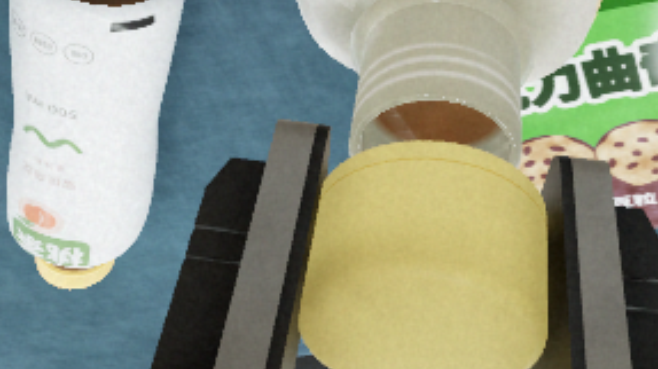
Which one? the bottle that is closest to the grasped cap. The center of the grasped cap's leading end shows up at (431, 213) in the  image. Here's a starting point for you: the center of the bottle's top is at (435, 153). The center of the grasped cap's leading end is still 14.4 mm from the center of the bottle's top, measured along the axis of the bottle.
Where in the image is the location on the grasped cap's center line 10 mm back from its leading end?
(426, 278)
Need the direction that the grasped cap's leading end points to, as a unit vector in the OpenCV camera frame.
[0.05, -0.68, 0.73]
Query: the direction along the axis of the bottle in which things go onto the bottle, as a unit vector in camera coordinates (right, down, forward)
[0.04, -0.68, 0.73]
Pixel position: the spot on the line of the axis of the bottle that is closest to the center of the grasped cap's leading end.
(429, 234)
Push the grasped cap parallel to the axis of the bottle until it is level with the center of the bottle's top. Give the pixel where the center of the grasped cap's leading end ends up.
(437, 131)
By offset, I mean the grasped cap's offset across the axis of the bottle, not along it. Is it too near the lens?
Yes
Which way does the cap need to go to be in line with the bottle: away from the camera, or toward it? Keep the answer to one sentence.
It needs to go away from the camera.
